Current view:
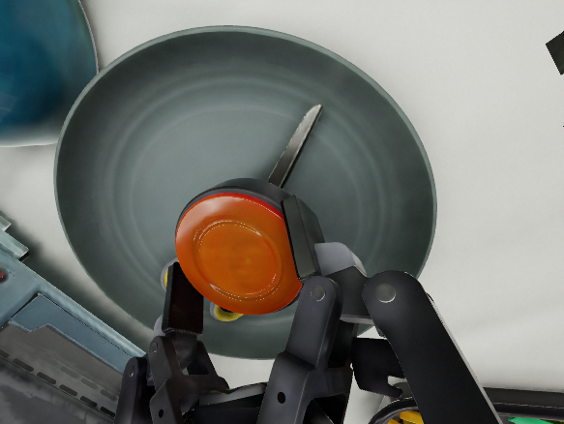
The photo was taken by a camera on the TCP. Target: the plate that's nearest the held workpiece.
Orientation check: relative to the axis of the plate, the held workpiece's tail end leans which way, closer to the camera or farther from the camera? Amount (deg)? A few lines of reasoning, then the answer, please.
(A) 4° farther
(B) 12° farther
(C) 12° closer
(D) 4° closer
Leading end at (250, 241)
20 mm back along its center line: (238, 258)
If it were straight, that would be at (245, 263)
The difference has a component of 2.3 px closer to the camera
At about 1.54 px/mm, that's 2.3 / 1.54 = 1.5 mm
Its tail end leans asin(1.5 / 20) = 4° that way, so its leading end points farther from the camera
So: D
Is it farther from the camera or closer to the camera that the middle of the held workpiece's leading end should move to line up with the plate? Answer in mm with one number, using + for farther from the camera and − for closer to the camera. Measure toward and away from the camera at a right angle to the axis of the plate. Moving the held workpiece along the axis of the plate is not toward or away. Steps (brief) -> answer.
Leading end at (250, 241), plate at (234, 255)
Gap along the axis ≈ 19.2 mm
Pushed straight in, it lands at (253, 224)
Its miss has a component of 34.2 px closer to the camera
Scale that way ≈ 1.23 px/mm
Offset = 34.2 / 1.23 = 27.8 mm
So: 27.8
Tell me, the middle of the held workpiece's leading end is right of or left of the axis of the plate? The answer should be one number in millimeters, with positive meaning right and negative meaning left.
7.4
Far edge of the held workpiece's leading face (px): (236, 289)
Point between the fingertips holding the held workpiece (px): (232, 228)
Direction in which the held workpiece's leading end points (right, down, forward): [0.30, -0.40, 0.87]
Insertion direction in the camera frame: [0.10, -0.53, 0.84]
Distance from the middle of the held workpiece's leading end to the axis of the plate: 28.8 mm
